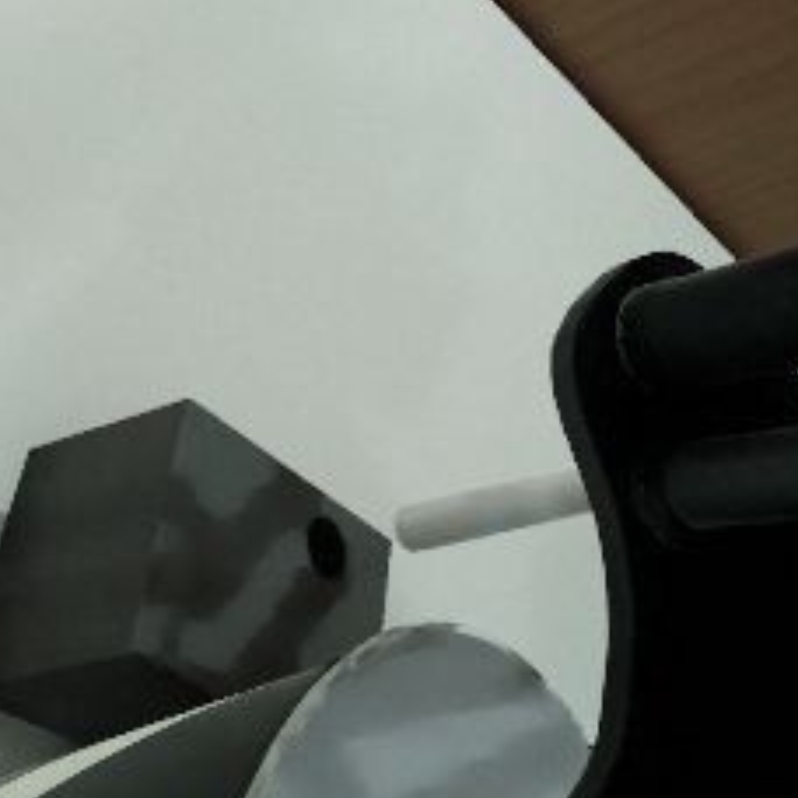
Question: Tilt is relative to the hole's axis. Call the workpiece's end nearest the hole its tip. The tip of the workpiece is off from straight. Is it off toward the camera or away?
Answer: away
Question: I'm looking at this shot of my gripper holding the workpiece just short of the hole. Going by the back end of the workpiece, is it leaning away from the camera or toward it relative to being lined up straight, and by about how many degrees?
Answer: Toward the camera, 15°
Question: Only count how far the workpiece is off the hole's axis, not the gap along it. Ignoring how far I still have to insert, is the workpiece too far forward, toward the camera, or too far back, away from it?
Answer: It's too far forward.
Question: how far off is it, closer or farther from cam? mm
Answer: closer, 5.4 mm
